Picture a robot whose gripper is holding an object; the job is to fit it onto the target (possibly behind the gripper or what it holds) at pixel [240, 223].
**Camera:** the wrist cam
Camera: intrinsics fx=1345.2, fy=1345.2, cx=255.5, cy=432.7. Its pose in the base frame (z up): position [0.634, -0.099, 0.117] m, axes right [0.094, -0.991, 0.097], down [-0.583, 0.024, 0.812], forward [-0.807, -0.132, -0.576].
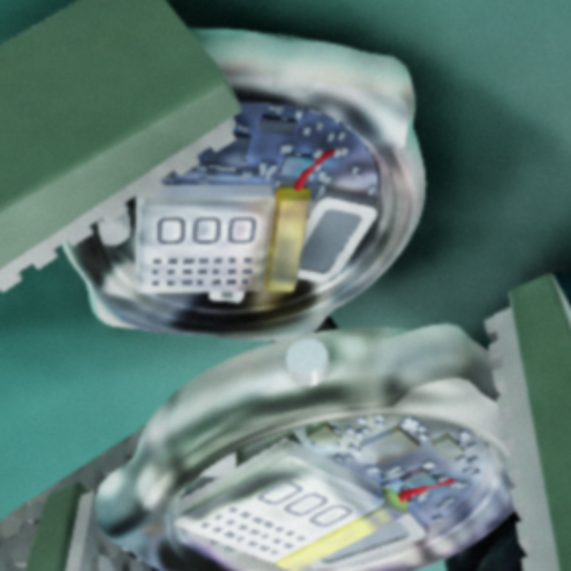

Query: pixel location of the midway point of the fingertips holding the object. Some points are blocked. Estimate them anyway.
[331, 466]
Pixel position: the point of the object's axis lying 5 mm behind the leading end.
[332, 476]
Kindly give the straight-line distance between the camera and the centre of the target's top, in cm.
16.5 cm
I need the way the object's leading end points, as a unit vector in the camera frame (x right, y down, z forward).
[-0.14, -0.84, 0.53]
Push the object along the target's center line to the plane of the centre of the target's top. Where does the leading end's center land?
[296, 253]
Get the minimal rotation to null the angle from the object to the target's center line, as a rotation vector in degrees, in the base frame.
[-3, 3, 0]
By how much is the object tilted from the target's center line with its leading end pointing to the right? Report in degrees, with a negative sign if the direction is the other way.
-2.1
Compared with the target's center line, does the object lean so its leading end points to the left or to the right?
left
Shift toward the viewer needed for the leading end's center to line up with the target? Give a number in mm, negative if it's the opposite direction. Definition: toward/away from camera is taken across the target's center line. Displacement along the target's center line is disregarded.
6.6
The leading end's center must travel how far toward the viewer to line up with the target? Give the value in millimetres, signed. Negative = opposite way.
6.6
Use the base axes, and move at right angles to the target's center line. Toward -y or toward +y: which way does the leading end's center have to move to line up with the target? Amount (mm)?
+y, 7.5 mm
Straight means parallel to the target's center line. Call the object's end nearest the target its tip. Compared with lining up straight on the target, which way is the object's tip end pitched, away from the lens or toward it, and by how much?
Toward the lens, 3.4°
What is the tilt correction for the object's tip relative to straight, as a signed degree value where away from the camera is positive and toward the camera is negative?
+3.4°
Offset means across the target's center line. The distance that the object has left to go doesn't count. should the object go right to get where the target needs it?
no
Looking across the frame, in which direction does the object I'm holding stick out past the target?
To the right.
